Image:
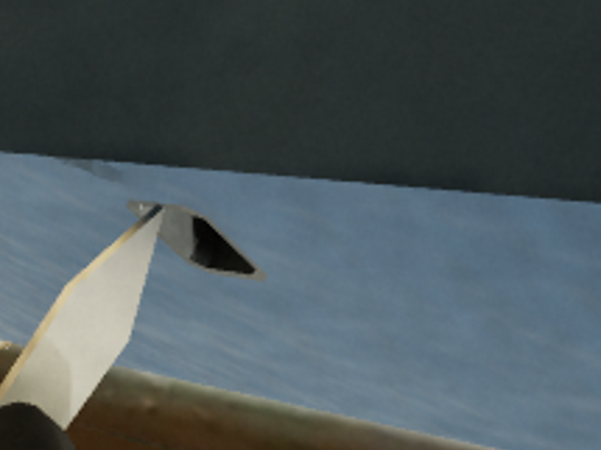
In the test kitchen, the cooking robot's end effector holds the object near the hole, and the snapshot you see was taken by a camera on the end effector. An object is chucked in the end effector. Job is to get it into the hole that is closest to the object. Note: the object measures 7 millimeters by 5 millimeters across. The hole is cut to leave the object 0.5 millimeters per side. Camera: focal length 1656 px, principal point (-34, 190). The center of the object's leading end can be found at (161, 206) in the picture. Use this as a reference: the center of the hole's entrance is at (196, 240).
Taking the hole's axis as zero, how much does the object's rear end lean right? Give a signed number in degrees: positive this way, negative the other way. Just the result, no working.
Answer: -6

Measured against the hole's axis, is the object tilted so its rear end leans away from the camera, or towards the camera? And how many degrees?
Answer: away, 2 degrees

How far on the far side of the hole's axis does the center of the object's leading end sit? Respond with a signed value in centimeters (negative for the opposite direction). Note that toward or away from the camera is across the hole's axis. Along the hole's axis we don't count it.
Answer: -0.57
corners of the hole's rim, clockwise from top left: (130, 205), (197, 212), (263, 276), (196, 266)
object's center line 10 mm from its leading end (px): (77, 336)
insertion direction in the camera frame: [0.45, -0.84, 0.29]
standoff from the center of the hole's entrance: 0.09 cm
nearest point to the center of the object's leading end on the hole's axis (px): (190, 253)
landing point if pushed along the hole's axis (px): (167, 193)
